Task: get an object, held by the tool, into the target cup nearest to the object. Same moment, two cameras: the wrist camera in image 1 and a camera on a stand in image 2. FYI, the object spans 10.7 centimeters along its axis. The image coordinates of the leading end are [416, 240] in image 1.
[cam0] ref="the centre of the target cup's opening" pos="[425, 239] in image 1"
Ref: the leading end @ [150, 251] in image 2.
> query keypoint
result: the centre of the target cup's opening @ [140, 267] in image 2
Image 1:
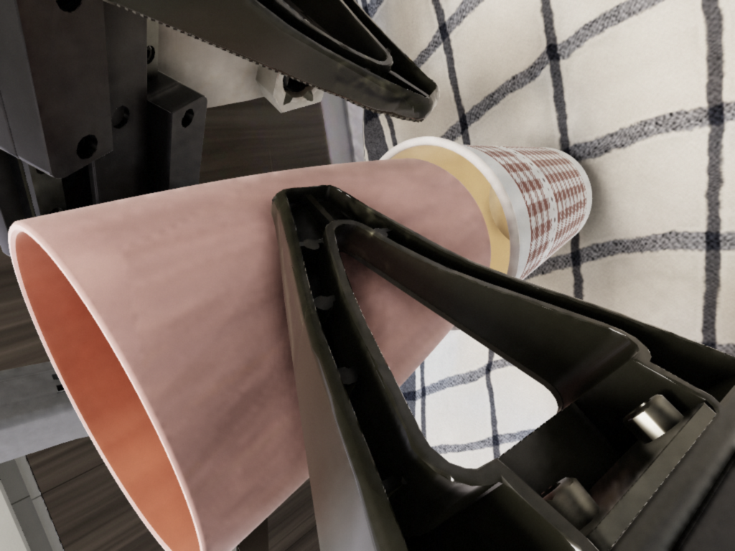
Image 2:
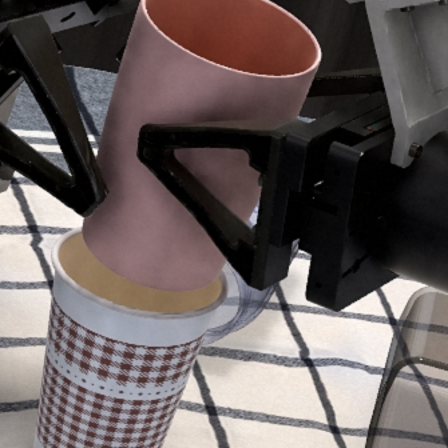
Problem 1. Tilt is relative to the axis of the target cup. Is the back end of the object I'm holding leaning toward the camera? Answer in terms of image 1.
Yes.
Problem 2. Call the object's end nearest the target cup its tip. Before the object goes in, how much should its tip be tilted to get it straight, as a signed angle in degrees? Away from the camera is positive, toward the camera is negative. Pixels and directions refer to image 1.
-3°
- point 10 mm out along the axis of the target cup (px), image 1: [407, 245]
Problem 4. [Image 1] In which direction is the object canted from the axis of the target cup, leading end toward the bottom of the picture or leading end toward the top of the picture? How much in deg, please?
up, 5°
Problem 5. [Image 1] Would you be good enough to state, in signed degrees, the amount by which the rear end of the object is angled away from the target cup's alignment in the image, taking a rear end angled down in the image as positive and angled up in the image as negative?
+5°
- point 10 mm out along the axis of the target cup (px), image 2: [146, 246]
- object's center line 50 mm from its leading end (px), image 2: [187, 148]
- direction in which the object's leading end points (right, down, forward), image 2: [-0.30, 0.81, 0.50]
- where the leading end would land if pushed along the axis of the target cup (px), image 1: [430, 236]
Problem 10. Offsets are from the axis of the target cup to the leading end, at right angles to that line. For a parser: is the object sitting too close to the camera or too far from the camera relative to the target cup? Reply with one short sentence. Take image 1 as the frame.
It is too close to the camera.
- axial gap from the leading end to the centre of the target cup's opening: 7.5 mm
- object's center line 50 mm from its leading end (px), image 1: [314, 293]
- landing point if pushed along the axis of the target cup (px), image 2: [146, 267]
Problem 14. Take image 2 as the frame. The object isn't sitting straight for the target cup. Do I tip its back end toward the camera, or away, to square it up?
Away
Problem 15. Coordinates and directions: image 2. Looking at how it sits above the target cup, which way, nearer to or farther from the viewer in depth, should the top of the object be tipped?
Away from the viewer
